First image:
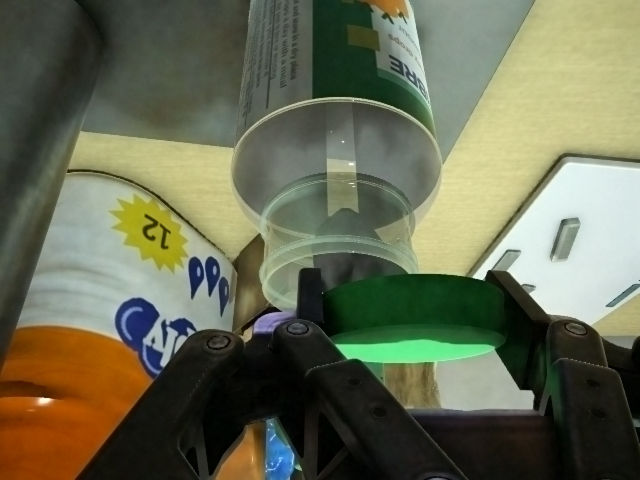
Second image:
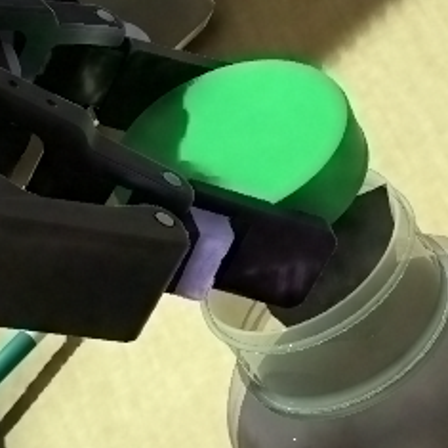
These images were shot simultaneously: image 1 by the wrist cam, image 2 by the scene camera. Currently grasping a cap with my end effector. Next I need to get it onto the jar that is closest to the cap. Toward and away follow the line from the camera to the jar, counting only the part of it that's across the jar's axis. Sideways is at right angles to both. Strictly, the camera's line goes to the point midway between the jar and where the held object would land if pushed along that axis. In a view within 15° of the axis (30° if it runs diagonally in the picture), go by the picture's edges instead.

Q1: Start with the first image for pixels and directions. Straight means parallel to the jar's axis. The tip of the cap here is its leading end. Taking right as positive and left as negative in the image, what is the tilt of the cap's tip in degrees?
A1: 2°
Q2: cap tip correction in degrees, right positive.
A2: -2
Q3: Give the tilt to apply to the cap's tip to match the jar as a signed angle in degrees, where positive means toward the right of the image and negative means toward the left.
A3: -2°
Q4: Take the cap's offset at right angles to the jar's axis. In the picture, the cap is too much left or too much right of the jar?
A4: Too much right
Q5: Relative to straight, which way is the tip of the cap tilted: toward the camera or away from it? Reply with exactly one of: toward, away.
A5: toward
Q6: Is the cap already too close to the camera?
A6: Yes
